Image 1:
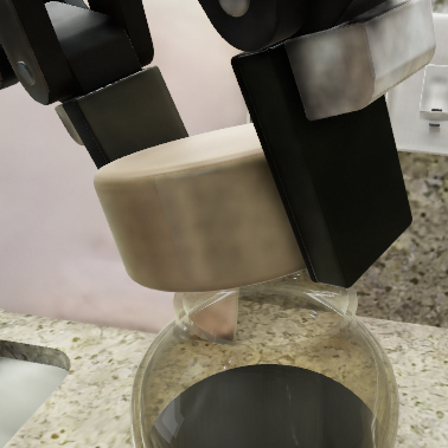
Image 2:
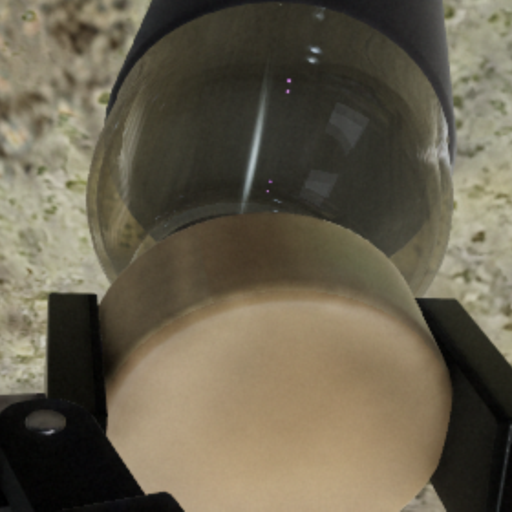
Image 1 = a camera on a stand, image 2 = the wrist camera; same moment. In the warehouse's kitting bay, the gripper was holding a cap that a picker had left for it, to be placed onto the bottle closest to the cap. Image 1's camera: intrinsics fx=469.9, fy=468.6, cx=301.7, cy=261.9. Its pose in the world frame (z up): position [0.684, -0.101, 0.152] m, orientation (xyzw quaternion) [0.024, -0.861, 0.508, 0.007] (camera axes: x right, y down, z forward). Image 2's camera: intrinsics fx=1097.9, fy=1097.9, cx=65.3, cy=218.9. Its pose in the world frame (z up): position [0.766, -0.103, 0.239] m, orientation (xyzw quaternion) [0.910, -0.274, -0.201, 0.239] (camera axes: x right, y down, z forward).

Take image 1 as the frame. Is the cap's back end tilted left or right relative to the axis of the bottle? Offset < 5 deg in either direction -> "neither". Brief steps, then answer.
Leading end at [250, 240]
20 mm back along its center line: [226, 145]
If it were straight, that would be at [248, 145]
The difference has a component of 22.8 px left
At about 5.3 px/mm, that's 22.8 / 5.3 = 4.3 mm
Its back end leans asin(4.3 / 20) = 12° that way, so its leading end points right
Final answer: left

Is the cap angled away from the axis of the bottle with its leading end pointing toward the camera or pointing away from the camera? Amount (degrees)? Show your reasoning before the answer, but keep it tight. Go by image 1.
If it were straight, the cap would be seen about 64° from end-on
It's seen about 72° from end-on
Its back end leans 72 - 64 = 8° away from the camera, so its leading end points toward the camera
Final answer: 8 deg toward

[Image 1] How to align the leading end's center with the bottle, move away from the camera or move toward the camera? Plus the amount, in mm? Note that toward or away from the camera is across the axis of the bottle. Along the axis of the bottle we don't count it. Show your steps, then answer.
Image 1: leading end at [250, 240], bottle at [266, 293]
Image 2: leading end at [249, 346], bottle at [245, 306]
Let g be the gap along the axis, d the offset away from image 1's camera, and s the offset to the right in image 1
s ≈ -3.5 mm
In image 1 it looks 10.9 mm out along the axis: 0.84 g + 0.54 d + 0.01 s = 10.9
In image 2 it looks 1.5 mm across the axis (right is positive): 0.73 d - 0.68 s = 1.5
Solving: g = 13.8 mm, d = -1.2 mm
Final answer: 1.2 mm away
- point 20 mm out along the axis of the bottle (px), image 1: [266, 211]
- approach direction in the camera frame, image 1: [-0.04, 0.87, 0.48]
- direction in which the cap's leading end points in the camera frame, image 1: [0.19, 0.91, 0.38]
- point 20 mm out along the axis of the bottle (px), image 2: [232, 387]
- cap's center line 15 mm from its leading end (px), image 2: [265, 411]
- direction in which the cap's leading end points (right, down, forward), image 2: [-0.01, -0.51, 0.86]
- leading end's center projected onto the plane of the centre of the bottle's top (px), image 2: [258, 292]
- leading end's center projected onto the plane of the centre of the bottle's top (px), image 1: [251, 296]

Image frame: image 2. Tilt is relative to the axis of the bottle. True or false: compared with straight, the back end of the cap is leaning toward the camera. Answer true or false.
true

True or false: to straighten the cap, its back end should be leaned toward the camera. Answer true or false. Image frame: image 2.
false

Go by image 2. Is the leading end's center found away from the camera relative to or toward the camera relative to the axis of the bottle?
toward

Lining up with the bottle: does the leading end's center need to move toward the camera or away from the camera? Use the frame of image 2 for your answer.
away
